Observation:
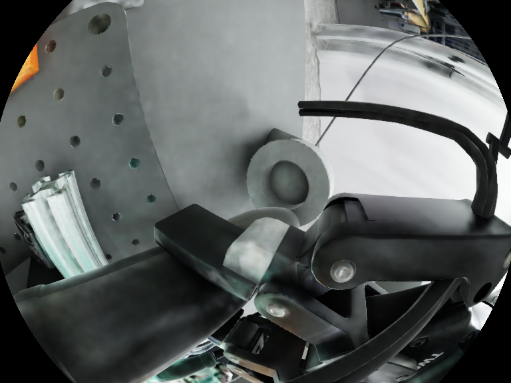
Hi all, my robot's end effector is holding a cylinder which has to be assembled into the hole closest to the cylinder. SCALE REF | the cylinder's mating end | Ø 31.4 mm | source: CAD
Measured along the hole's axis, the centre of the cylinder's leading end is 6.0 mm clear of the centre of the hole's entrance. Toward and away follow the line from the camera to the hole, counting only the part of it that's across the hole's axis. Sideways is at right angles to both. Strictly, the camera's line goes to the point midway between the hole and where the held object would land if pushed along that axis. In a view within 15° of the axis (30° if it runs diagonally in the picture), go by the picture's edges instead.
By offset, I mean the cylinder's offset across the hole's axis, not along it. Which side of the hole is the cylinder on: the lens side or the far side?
the far side
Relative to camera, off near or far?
Far
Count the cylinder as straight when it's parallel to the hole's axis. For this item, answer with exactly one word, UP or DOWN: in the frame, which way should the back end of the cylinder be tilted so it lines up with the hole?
DOWN
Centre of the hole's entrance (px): (284, 185)
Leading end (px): (284, 223)
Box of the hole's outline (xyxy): [262, 160, 308, 209]
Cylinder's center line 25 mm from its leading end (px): (267, 236)
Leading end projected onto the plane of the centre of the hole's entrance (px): (287, 220)
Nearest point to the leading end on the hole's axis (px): (280, 187)
